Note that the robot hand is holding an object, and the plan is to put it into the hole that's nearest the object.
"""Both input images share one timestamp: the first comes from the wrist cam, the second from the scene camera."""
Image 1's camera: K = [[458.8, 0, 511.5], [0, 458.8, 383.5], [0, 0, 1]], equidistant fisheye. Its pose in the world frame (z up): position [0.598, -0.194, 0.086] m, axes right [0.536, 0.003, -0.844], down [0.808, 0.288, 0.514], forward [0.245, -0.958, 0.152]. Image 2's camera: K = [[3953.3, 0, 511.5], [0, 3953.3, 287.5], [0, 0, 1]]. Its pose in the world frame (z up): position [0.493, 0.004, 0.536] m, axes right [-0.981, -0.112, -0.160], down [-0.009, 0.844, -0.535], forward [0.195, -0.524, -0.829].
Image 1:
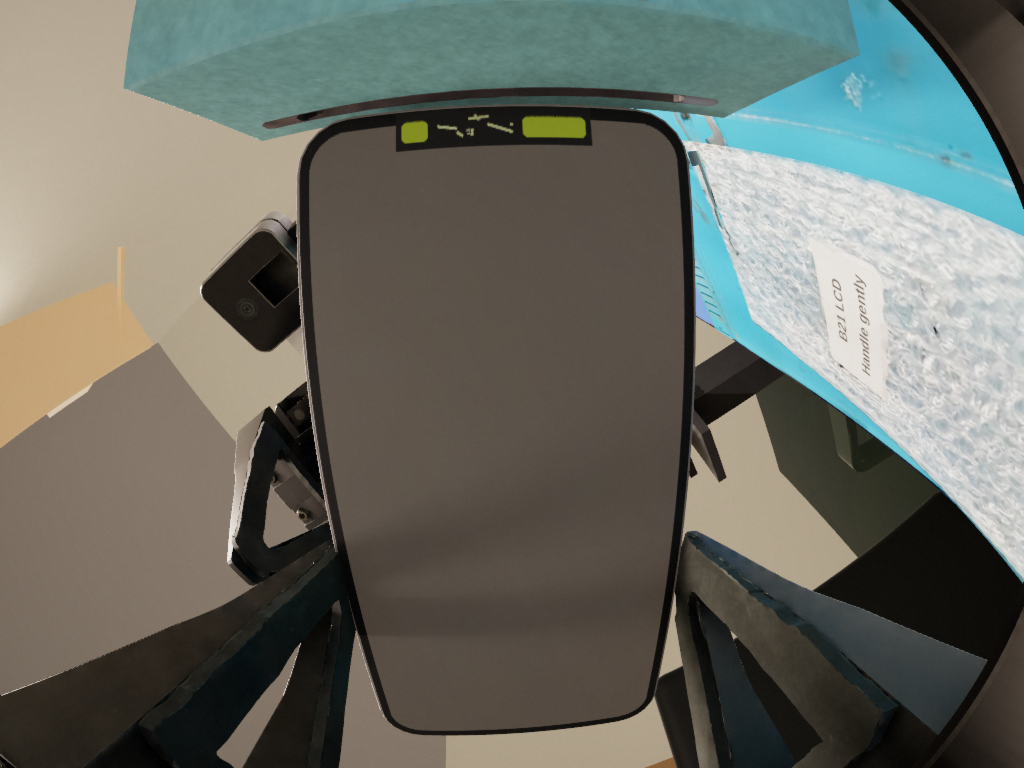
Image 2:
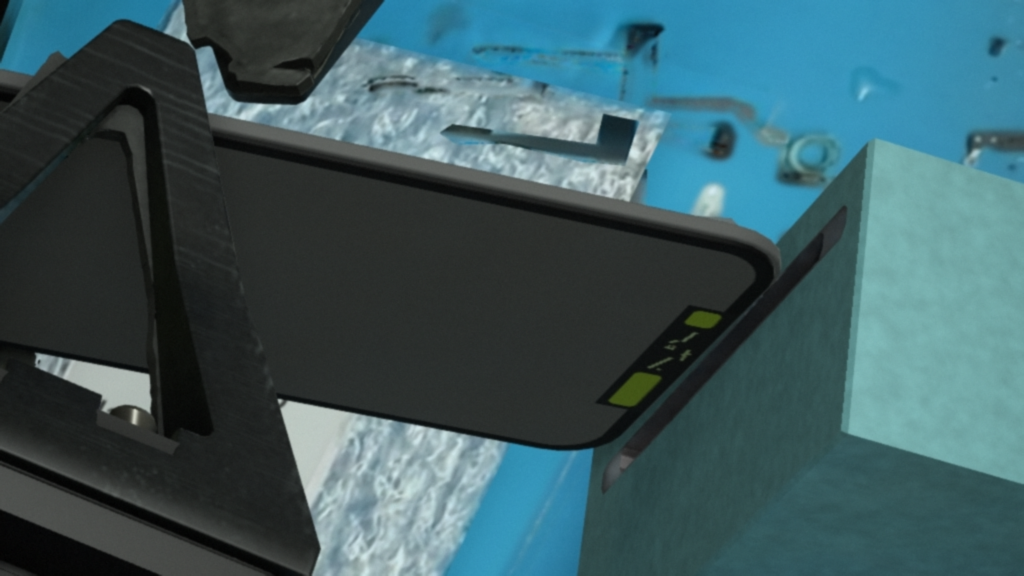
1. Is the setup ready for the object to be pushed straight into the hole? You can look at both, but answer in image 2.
Not yet. Tilt the object's rear end 4.6° up in the image and 3.6° away from the camera, pivoting on its leading end. Then slide it straight in.
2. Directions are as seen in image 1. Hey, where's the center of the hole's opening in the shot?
(490, 93)
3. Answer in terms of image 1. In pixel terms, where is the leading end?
(492, 105)
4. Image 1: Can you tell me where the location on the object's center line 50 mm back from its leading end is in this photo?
(503, 381)
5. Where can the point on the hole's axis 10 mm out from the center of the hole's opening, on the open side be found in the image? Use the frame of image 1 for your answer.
(493, 144)
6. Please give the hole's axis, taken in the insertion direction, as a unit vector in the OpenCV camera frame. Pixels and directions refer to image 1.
[-0.05, -0.96, -0.29]
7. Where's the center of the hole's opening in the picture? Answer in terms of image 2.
(716, 358)
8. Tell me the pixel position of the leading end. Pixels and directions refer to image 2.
(697, 355)
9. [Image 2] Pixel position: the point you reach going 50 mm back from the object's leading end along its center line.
(354, 286)
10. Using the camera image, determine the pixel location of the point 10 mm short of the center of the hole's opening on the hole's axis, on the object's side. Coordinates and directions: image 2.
(649, 339)
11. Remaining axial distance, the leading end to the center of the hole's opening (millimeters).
2.6 mm
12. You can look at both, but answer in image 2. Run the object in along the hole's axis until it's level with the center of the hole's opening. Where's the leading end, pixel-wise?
(715, 360)
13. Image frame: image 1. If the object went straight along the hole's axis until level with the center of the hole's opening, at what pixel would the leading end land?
(491, 92)
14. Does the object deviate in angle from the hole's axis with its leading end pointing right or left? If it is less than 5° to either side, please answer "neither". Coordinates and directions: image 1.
neither
